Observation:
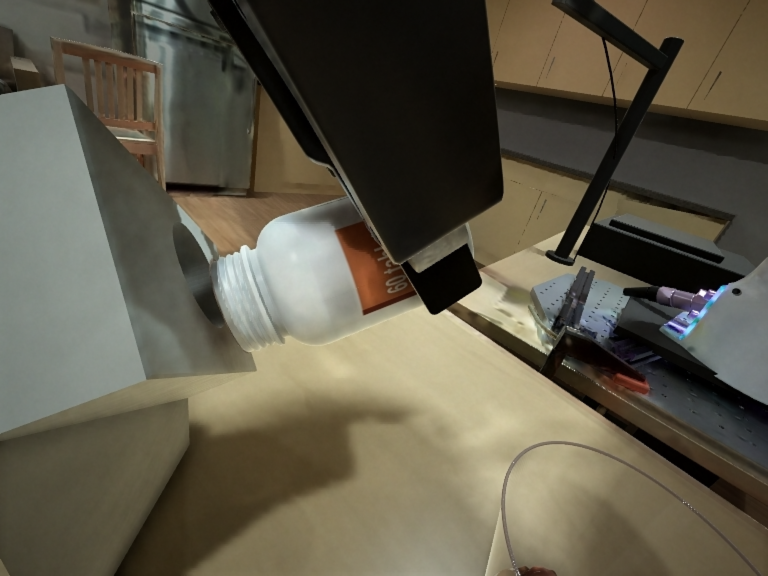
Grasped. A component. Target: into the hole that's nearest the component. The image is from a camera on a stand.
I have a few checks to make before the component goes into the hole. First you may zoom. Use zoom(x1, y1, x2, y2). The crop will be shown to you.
zoom(120, 90, 460, 430)
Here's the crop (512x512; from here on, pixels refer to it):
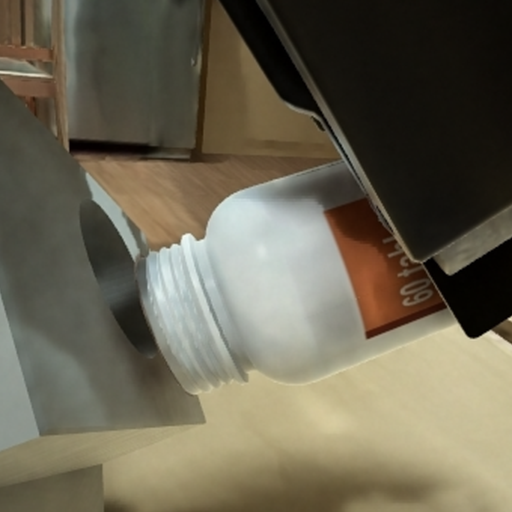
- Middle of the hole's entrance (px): [122, 279]
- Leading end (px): [168, 326]
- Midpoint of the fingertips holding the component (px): [458, 261]
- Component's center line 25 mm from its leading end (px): [268, 290]
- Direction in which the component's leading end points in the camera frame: [-0.91, 0.35, -0.22]
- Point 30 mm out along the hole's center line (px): [244, 241]
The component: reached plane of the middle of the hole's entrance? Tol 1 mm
No
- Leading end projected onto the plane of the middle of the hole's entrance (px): [139, 336]
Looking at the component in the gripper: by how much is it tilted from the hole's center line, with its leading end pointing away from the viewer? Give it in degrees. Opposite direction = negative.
+1
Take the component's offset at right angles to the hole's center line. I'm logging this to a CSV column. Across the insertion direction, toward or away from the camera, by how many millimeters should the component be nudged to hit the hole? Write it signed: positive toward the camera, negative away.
-5
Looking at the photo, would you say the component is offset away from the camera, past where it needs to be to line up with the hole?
No
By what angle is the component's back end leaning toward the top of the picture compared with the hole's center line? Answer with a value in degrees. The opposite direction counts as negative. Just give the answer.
+1
